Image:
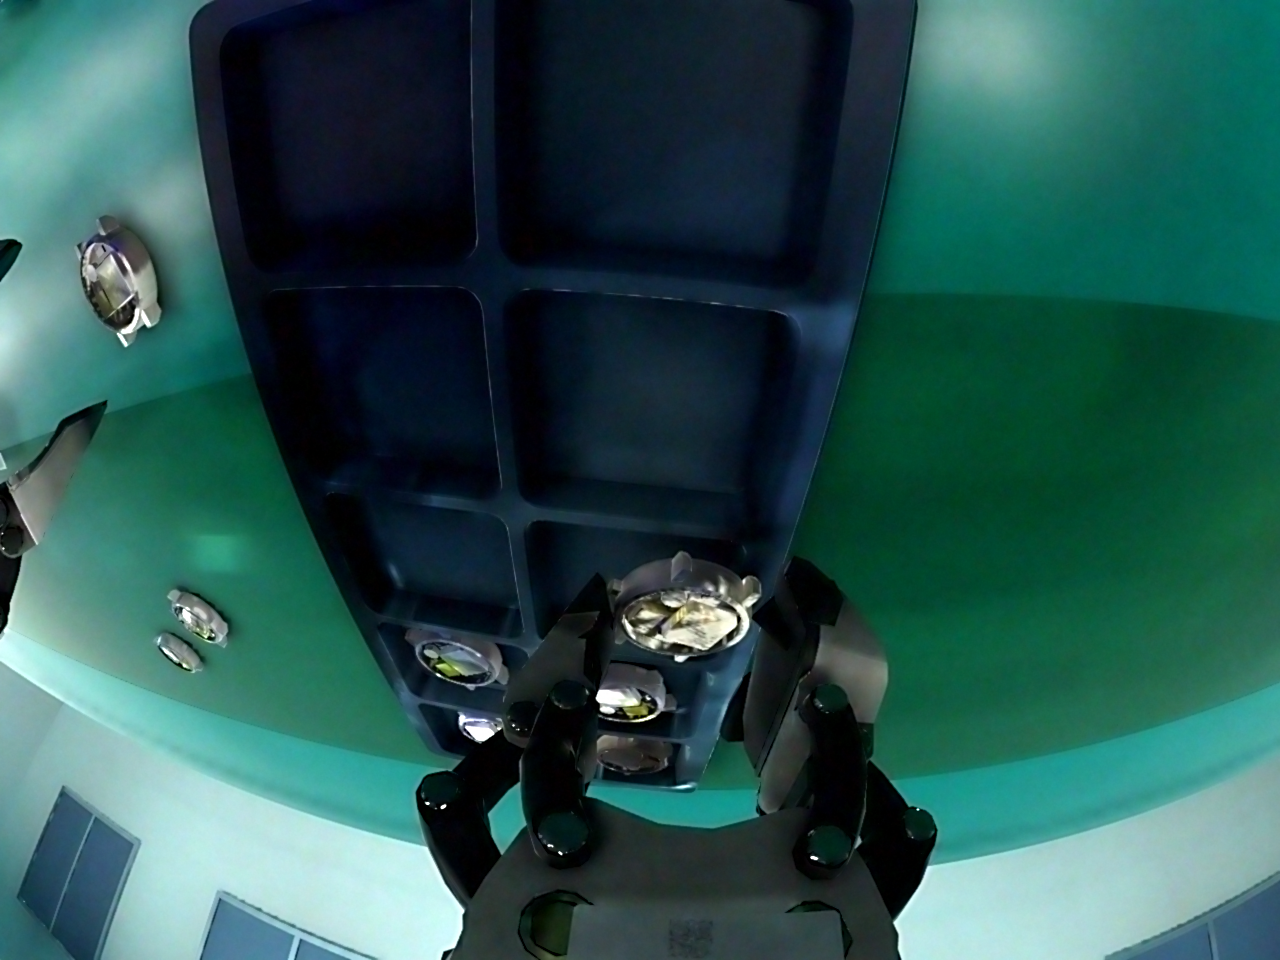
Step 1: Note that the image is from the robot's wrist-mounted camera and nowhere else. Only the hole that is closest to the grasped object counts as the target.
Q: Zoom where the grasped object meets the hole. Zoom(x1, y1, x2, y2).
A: zoom(310, 150, 1030, 870)
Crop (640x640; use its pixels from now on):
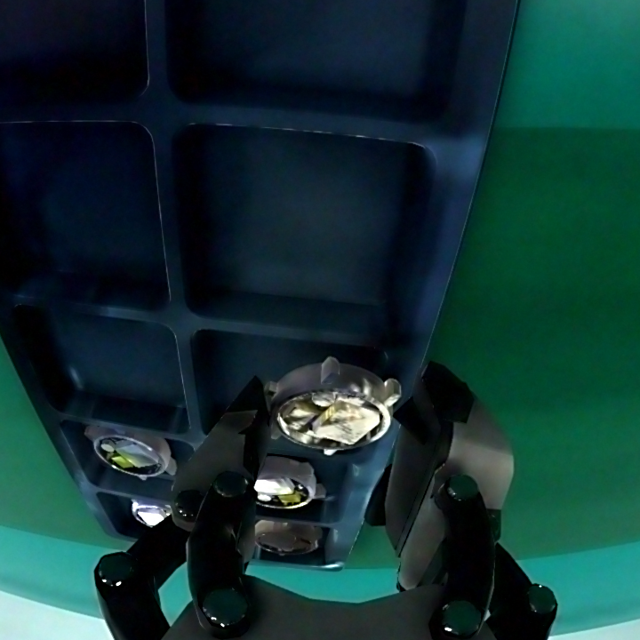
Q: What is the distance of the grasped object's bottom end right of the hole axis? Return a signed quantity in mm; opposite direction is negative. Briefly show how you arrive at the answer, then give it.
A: Leading end at (331, 395), hole at (285, 401)
Gap along the axis ≈ 9.8 mm
Pushed straight in, it lands at (333, 372)
Its miss has a component of 45.0 px right
Scale that way ≈ 2.97 px/mm
Offset = 45.0 / 2.97 = 15.2 mm
Final answer: 15.2
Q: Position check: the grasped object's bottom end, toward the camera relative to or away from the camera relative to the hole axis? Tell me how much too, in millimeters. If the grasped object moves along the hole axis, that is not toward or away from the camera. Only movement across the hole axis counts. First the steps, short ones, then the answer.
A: Leading end at (331, 395), hole at (285, 401)
Gap along the axis ≈ 9.8 mm
Pushed straight in, it lands at (333, 372)
Its miss has a component of 33.7 px toward the camera
Scale that way ≈ 1.89 px/mm
Offset = 33.7 / 1.89 = 17.8 mm
Final answer: Toward, 17.8 mm
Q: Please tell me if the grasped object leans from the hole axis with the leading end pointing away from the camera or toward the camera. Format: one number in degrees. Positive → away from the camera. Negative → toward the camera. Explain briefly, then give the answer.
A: Leading end at (331, 395)
10 mm back along its center line: (330, 422)
If it were straight, that would be at (330, 421)
The difference has a component of 1.6 px away from the camera
At about 1.97 px/mm, that's 1.6 / 1.97 = 0.8 mm
Its tail end leans asin(0.8 / 10) = 5° that way, so its leading end points toward the camera
Final answer: -5
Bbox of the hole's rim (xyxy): [189, 327, 391, 456]
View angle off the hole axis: 52 deg
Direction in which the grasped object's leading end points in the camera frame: [0.08, -0.70, 0.71]
